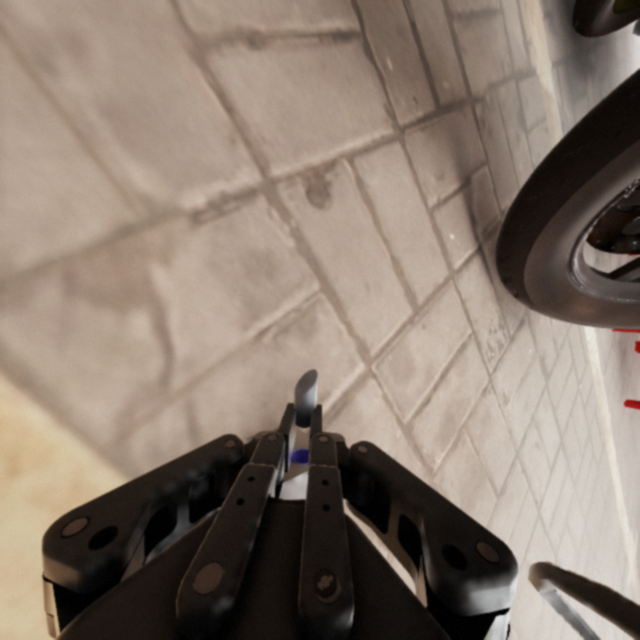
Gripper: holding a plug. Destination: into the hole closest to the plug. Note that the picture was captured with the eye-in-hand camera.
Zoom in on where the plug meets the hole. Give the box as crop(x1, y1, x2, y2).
crop(230, 340, 370, 480)
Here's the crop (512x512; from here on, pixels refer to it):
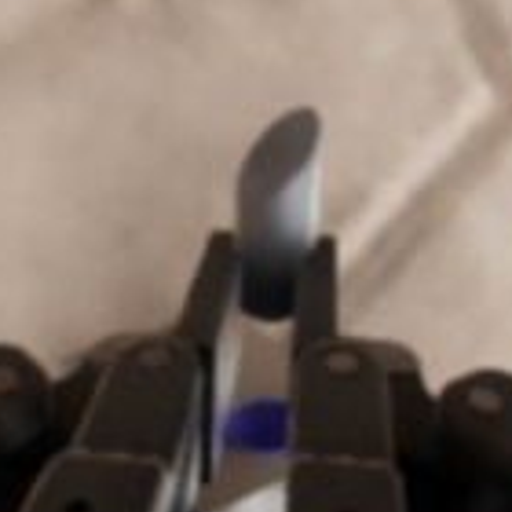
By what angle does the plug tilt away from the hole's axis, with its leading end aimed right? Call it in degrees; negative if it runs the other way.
0
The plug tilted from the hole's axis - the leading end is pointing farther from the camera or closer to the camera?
Farther
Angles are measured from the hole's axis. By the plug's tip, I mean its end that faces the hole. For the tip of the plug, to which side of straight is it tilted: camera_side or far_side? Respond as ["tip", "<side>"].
["tip", "far_side"]
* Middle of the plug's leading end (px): (271,303)
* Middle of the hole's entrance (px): (268,425)
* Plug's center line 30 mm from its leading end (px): (278,151)
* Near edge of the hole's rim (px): (266,451)
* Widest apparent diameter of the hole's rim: 83 px
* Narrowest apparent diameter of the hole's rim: 50 px
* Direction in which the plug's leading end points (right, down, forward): [-0.05, 0.99, 0.16]
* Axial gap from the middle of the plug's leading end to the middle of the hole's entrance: 0.0231 m
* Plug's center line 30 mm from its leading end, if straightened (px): (278,140)
